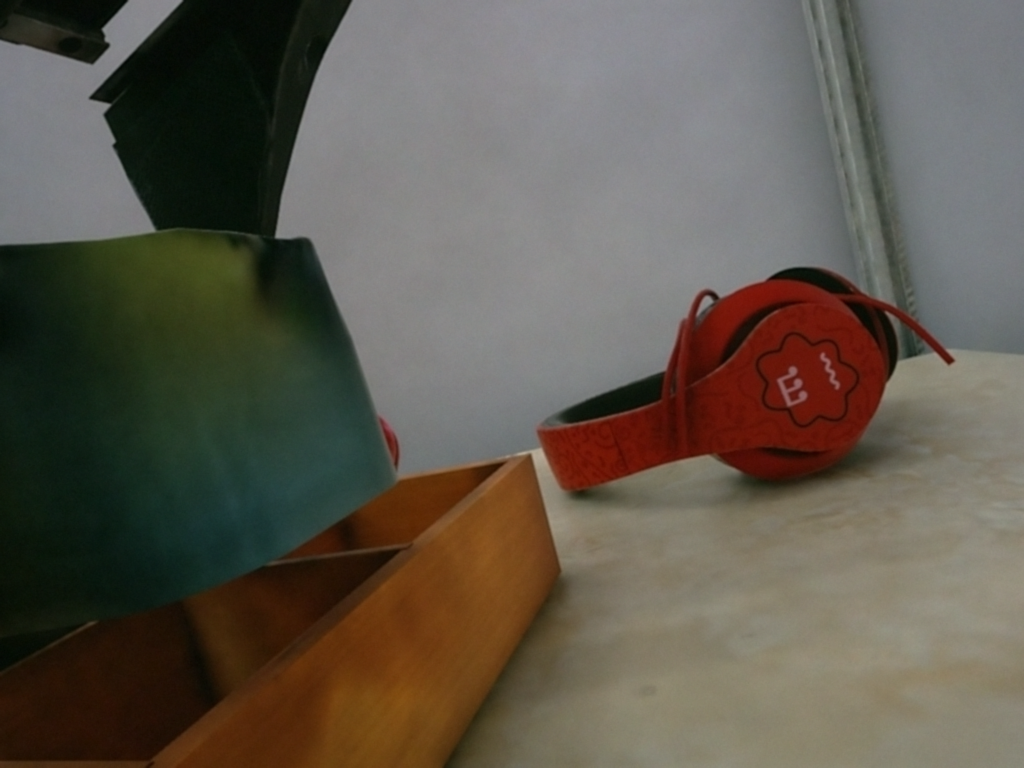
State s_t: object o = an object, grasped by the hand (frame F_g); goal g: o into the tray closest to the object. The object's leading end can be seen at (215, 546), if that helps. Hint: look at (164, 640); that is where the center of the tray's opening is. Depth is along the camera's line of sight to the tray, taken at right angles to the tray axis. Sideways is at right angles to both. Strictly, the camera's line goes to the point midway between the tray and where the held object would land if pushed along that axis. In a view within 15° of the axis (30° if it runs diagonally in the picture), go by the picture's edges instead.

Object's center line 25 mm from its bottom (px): (181, 445)
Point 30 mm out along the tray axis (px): (125, 516)
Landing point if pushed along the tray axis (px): (236, 614)

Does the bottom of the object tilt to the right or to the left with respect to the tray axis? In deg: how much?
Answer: 1° right

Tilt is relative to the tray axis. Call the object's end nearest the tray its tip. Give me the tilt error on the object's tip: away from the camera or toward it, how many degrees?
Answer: Toward the camera, 3°

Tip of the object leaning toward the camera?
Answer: Yes

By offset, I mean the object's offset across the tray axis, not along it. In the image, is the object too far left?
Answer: No

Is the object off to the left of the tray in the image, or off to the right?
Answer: It's off to the right.
